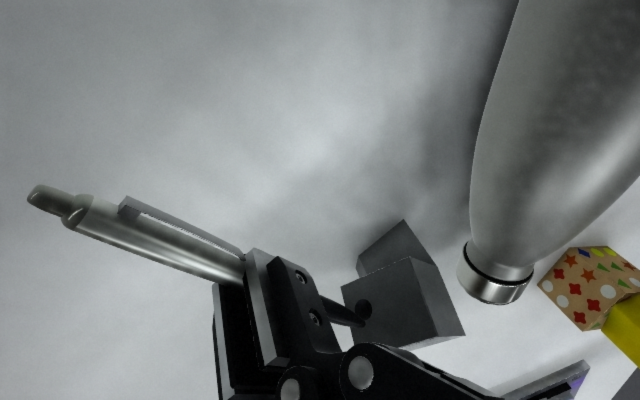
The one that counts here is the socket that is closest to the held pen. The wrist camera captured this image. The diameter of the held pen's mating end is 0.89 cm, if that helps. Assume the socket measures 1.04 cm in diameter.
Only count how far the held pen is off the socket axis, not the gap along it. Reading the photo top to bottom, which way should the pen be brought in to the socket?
Toward the top

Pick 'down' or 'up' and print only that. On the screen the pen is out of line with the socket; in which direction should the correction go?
up

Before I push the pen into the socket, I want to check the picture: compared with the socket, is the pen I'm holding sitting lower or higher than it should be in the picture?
lower

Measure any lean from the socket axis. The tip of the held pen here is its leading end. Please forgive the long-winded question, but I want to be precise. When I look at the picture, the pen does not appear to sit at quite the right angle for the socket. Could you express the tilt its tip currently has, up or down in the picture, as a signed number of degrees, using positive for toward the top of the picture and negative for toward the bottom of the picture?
-10.4°

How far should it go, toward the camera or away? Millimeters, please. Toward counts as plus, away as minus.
-2 mm
